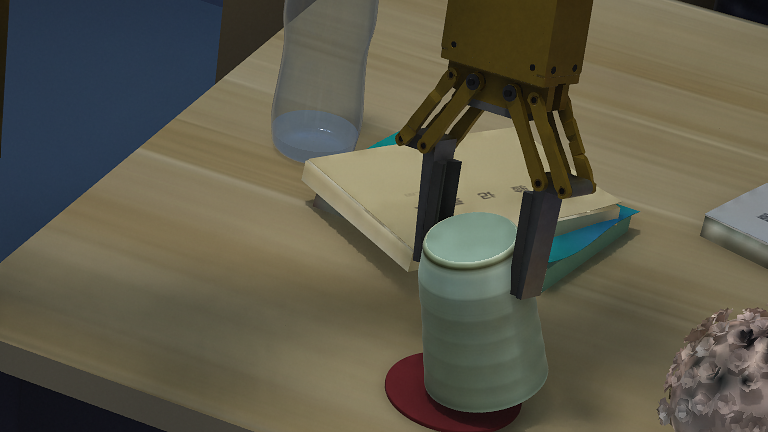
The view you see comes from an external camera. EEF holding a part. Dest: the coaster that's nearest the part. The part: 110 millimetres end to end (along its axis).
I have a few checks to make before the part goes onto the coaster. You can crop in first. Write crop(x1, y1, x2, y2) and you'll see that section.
crop(250, 52, 630, 432)
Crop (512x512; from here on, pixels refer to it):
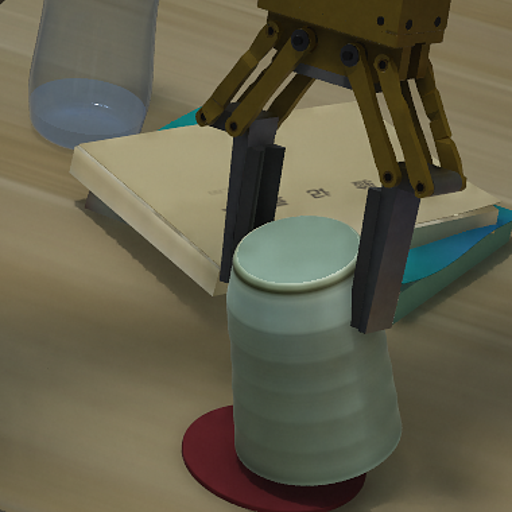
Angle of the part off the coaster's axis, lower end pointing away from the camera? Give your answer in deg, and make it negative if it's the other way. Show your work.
If it were straight, the part would be seen about 57° from end-on
It's seen about 53° from end-on
Its top leans 57 - 53 = 4° closer to the camera, so its lower end points farther from the camera
So: +4
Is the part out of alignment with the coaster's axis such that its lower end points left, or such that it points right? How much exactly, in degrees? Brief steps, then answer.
Lower end at (318, 436)
50 mm back along its center line: (310, 352)
If it were straight, that would be at (333, 350)
The difference has a component of 21.7 px left
At about 2.08 px/mm, that's 21.7 / 2.08 = 10.4 mm
Its top leans asin(10.4 / 50) = 12° that way, so its lower end points right
So: Right, 12°
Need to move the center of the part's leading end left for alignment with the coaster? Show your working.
Lower end at (318, 436), coaster at (274, 455)
Gap along the axis ≈ 14.2 mm
Pushed straight on, it lands at (314, 460)
Its miss has a component of 40.1 px right
Scale that way ≈ 2.04 px/mm
Offset = 40.1 / 2.04 = 19.7 mm
So: Yes
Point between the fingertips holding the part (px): (302, 316)
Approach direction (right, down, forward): [-0.12, 0.86, 0.50]
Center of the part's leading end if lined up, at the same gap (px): (278, 431)
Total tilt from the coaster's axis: 13°
